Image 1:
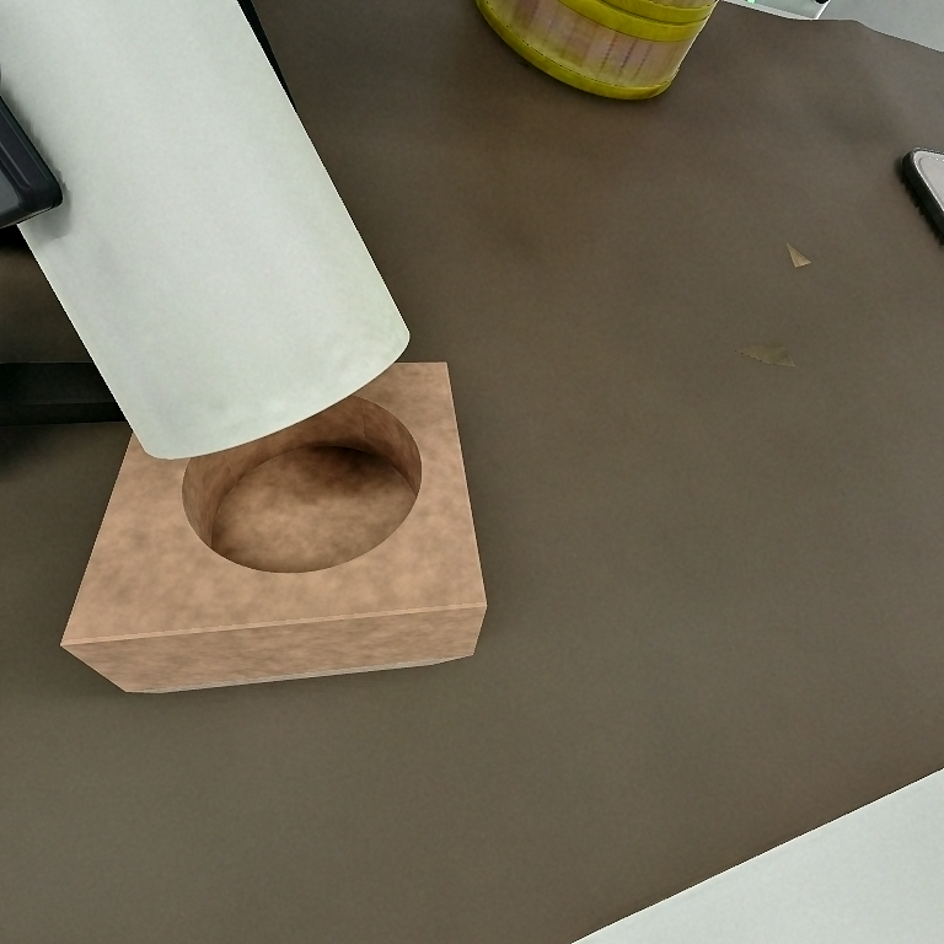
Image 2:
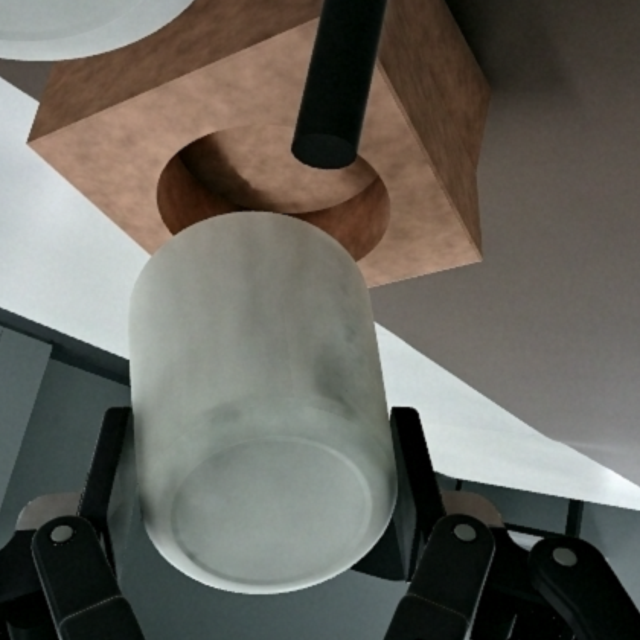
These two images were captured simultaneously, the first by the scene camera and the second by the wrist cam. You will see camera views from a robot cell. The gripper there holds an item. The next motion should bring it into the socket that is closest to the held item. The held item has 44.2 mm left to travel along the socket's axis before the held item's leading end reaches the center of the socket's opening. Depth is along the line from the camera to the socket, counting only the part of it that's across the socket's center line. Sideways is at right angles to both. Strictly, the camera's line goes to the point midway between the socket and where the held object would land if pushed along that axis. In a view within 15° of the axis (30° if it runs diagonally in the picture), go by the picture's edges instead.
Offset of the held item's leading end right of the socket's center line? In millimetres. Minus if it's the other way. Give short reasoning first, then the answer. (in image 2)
Leading end at (251, 324), socket at (272, 212)
Gap along the axis ≈ 44.2 mm
Pushed straight in, it lands at (263, 215)
Its miss has a component of 9.5 px left
Scale that way ≈ 2.92 px/mm
Offset = 9.5 / 2.92 = 3.3 mm
Answer: -3.3

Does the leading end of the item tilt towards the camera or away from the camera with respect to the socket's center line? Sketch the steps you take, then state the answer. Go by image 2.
If it were straight, the item would be seen about 59° from end-on
It's seen about 31° from end-on
Its back end leans 59 - 31 = 28° towards the camera, so its leading end points away from the camera
Answer: Away

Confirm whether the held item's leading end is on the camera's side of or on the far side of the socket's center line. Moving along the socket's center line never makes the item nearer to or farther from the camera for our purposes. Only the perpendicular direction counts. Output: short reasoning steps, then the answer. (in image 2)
Image 2: leading end at (251, 324), socket at (272, 212)
Image 1: leading end at (281, 381), socket at (307, 469)
Let g be the gap along the axis, d the offset away from image 2's camera, and s the offset to the right in image 2
s ≈ -3.3 mm
In image 2 it looks 35.2 mm out along the axis: 0.77 g + 0.64 d + 0.01 s = 35.2
In image 1 it looks 25.4 mm out along the axis: 0.64 g - 0.56 d + 0.53 s = 25.4
Solving: g = 44.1 mm, d = 2.0 mm
Answer: Far side

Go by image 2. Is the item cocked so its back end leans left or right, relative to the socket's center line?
Right
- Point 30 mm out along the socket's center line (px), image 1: (292, 408)
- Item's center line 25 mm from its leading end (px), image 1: (234, 293)
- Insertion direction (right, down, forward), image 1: [-0.10, 0.62, 0.78]
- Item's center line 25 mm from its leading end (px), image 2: (255, 368)
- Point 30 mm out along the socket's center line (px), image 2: (265, 285)
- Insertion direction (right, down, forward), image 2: [0.07, -0.86, 0.51]
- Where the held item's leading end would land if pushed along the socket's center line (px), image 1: (305, 478)
